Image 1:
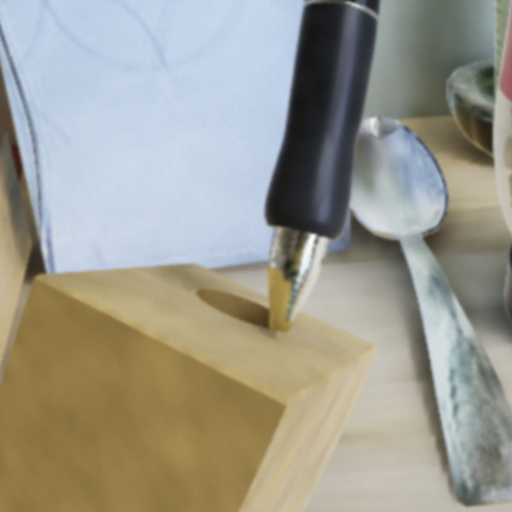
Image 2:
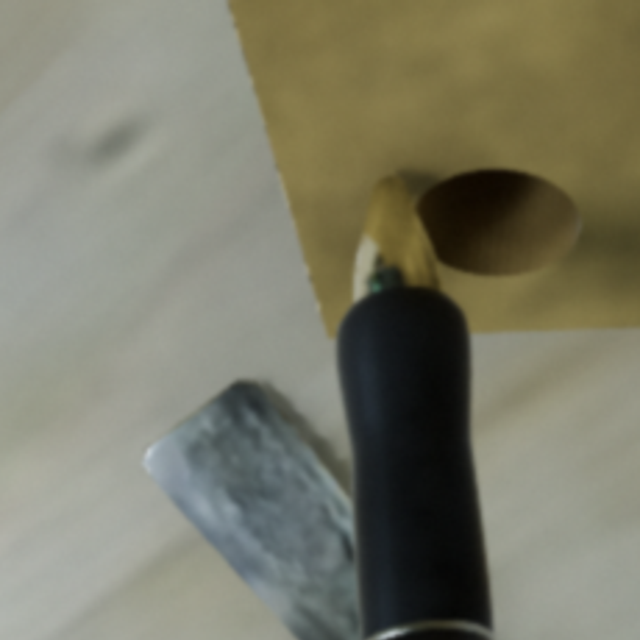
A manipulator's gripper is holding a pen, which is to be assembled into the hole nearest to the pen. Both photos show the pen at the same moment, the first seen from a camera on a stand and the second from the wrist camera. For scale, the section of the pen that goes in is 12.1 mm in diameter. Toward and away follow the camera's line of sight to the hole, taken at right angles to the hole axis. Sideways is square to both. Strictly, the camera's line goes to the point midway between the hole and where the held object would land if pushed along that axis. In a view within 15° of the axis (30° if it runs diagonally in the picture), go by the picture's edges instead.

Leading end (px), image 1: (278, 330)
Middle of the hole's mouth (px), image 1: (243, 308)
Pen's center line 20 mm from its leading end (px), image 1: (310, 191)
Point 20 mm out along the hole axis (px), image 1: (286, 186)
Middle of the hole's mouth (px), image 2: (495, 224)
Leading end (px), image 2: (388, 183)
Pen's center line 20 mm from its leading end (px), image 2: (404, 374)
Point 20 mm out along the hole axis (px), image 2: (475, 402)
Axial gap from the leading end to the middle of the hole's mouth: 1 mm
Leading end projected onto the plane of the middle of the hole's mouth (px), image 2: (390, 173)
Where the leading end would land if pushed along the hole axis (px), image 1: (275, 338)

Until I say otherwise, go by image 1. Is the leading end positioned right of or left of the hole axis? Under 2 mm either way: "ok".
Right

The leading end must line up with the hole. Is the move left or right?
Left

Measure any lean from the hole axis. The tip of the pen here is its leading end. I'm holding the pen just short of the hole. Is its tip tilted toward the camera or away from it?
Toward the camera.

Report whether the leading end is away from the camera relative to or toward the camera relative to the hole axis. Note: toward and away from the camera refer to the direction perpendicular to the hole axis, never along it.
Toward

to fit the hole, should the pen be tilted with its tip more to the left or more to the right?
left

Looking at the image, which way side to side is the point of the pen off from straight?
Right

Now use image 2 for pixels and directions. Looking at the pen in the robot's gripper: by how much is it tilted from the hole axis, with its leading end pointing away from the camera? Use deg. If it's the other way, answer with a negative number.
-4.9
